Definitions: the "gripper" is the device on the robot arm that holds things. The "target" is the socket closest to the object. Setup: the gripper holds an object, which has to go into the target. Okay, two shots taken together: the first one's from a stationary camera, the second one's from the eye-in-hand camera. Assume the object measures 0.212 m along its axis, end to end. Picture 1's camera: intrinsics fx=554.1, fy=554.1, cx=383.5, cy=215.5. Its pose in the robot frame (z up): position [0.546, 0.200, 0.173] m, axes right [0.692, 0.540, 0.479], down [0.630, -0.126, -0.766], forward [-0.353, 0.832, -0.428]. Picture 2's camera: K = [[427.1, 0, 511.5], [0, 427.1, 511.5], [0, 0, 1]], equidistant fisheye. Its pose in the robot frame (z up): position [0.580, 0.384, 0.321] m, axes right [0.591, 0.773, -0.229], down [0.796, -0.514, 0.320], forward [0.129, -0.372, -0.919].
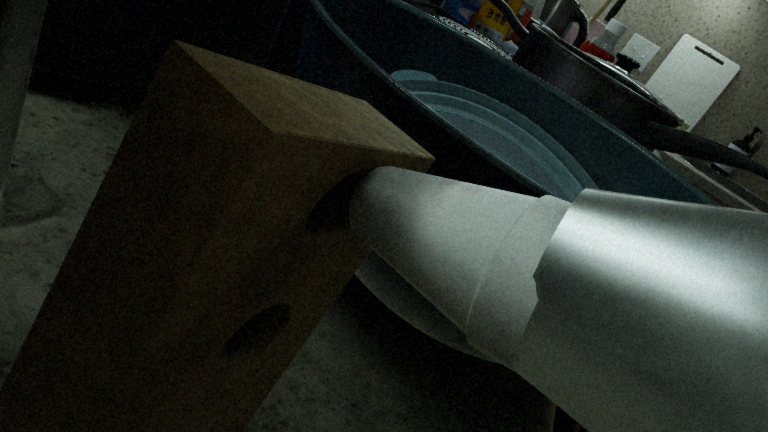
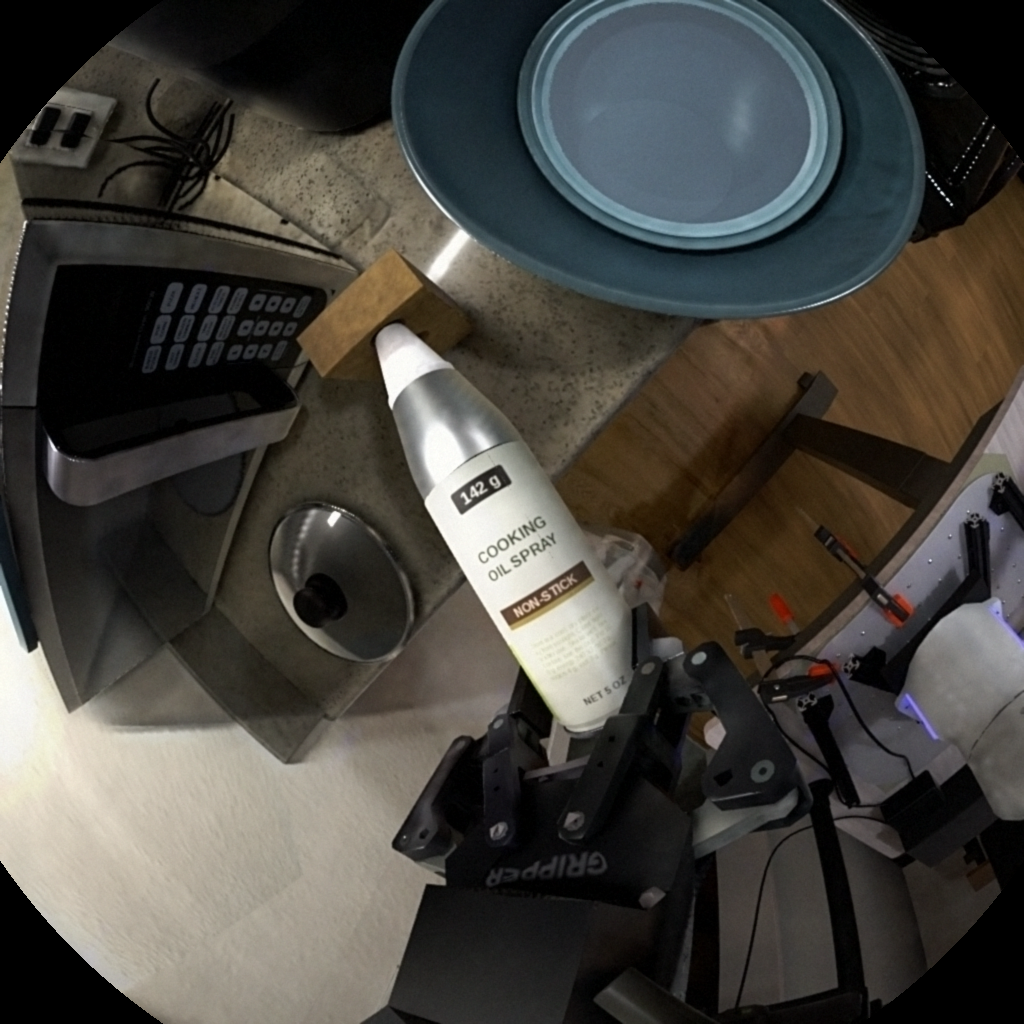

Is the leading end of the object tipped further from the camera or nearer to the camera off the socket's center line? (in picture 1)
further

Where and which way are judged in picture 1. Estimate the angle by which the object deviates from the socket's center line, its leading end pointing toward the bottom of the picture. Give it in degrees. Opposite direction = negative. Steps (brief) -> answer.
Leading end at (365, 197)
50 mm back along its center line: (569, 292)
If it were straight, that would be at (532, 349)
The difference has a component of 64.4 px toward the top of the picture
At about 5.0 px/mm, that's 64.4 / 5.0 = 12.9 mm
Its back end leans asin(12.9 / 50) = 15° that way, so its leading end points toward the bottom of the picture
So: 15

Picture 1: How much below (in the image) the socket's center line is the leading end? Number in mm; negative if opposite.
-5.5

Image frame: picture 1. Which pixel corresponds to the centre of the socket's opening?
(342, 207)

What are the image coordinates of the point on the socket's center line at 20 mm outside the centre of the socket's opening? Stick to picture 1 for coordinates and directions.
(401, 263)

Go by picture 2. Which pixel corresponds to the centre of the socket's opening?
(387, 332)

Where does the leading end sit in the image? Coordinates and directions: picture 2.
(389, 333)

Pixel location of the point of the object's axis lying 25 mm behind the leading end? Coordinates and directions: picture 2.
(409, 366)

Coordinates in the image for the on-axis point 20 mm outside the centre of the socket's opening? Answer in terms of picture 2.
(408, 360)

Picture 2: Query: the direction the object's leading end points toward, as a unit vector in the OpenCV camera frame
[-0.52, -0.84, 0.14]

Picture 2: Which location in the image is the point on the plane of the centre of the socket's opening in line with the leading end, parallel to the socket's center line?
(386, 329)

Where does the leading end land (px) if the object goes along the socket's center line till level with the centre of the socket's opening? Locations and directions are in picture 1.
(358, 190)
